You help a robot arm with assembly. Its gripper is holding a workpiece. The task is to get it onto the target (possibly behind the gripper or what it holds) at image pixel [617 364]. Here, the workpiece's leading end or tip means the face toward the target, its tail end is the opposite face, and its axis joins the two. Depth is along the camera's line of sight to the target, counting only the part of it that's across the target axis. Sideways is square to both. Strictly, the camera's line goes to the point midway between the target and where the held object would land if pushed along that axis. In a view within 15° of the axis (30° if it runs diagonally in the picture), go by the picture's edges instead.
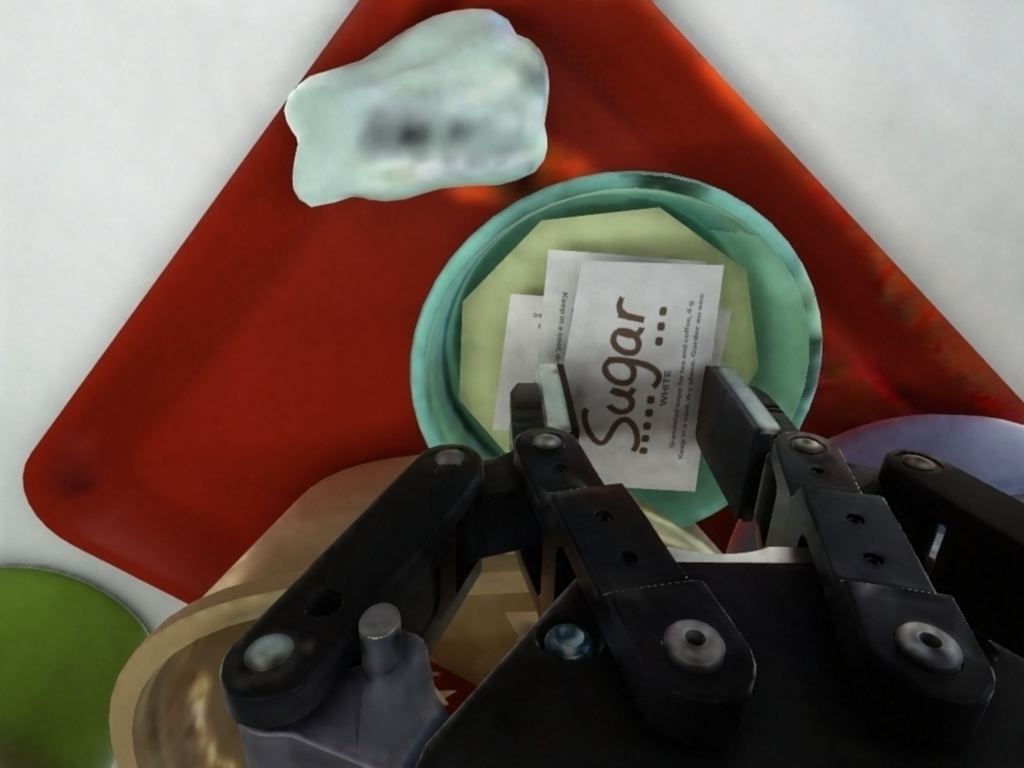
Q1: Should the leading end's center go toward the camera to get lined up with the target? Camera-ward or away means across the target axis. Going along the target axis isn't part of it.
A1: Yes

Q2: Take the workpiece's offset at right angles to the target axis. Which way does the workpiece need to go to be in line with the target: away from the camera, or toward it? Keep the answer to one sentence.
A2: It needs to go toward the camera.

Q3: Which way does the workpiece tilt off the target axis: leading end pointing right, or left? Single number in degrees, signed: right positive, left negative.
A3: 0
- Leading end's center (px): (634, 385)
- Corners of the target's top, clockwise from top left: (566, 278), (689, 283), (662, 439), (552, 436)
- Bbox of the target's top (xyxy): [552, 278, 689, 439]
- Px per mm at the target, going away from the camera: 3.3
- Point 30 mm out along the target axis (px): (638, 419)

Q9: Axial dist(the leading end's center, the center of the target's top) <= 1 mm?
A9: No
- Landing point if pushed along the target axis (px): (626, 366)
